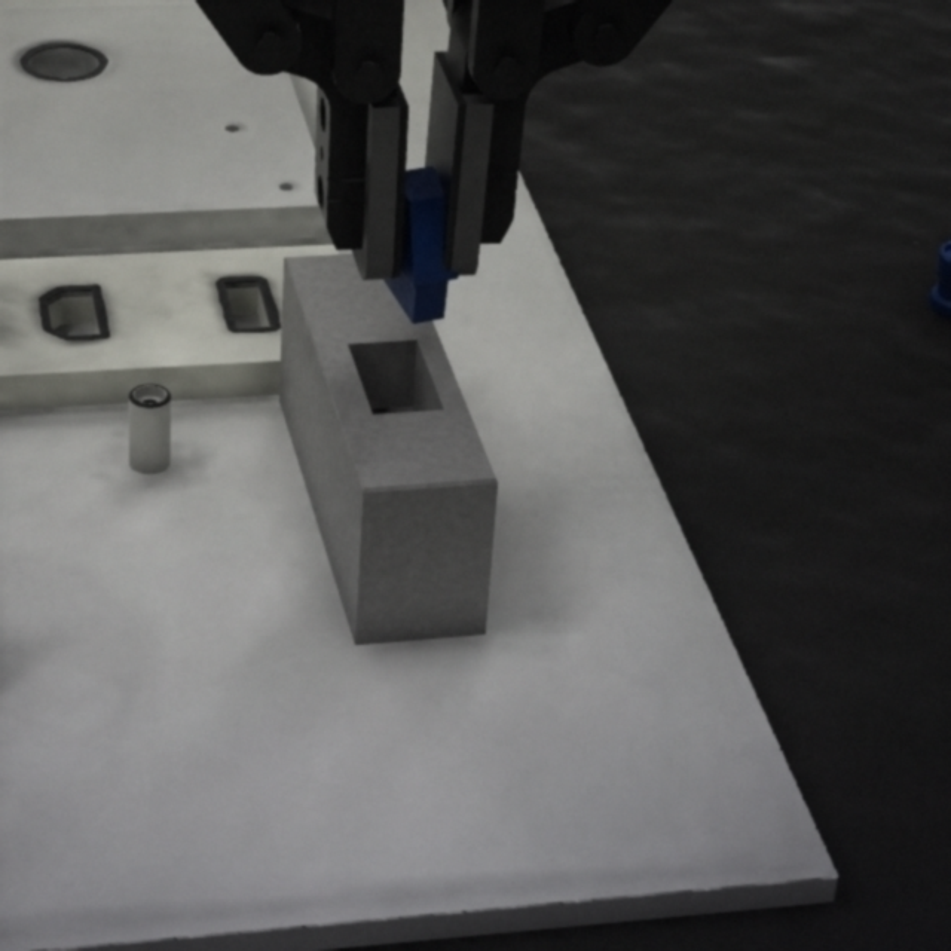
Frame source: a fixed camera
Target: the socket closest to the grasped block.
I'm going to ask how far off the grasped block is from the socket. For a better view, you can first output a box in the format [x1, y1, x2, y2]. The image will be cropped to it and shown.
[230, 120, 600, 490]
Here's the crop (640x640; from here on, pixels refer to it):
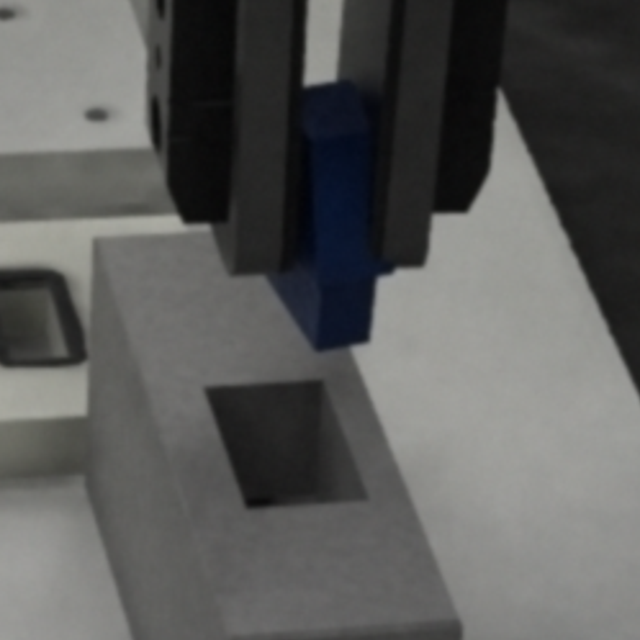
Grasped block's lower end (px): [311, 300]
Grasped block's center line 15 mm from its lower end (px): [322, 189]
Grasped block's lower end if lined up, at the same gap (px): [290, 346]
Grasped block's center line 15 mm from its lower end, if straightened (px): [318, 180]
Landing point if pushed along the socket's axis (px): [305, 396]

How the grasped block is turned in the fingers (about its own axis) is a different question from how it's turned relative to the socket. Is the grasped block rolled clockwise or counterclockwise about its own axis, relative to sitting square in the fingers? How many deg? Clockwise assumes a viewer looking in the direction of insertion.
Counterclockwise, 12.4°

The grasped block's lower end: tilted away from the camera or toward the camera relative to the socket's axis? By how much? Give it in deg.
Away, 6.1°

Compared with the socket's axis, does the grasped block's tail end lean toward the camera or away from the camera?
Toward

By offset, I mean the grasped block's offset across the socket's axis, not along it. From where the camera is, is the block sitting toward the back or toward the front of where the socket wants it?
back

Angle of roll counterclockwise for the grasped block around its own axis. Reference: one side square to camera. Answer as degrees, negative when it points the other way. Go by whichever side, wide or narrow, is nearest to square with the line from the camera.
26.1

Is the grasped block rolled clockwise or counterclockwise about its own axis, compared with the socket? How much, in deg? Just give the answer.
Counterclockwise, 11.5°
